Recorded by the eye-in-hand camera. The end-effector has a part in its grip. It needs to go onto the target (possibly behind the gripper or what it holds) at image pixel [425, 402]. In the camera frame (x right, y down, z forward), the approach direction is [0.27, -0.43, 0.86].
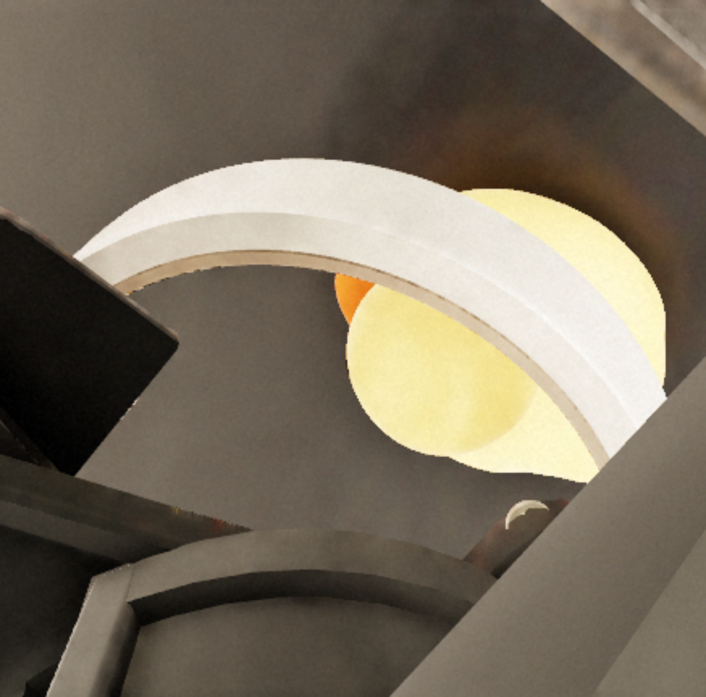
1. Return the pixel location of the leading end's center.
[334, 482]

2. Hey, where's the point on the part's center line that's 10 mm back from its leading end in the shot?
[315, 523]

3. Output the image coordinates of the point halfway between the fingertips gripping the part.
[270, 538]

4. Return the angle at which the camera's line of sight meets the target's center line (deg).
30°

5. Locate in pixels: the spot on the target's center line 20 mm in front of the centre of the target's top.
[394, 477]

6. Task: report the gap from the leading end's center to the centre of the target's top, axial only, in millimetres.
13.5 mm

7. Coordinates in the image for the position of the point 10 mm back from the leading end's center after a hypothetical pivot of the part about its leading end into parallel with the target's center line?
[314, 523]

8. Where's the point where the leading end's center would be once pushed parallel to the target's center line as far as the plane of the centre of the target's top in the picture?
[358, 432]

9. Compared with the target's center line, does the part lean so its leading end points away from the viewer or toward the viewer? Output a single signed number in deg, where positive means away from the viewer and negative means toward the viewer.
1

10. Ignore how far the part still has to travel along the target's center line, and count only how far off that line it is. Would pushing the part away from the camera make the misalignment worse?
Yes
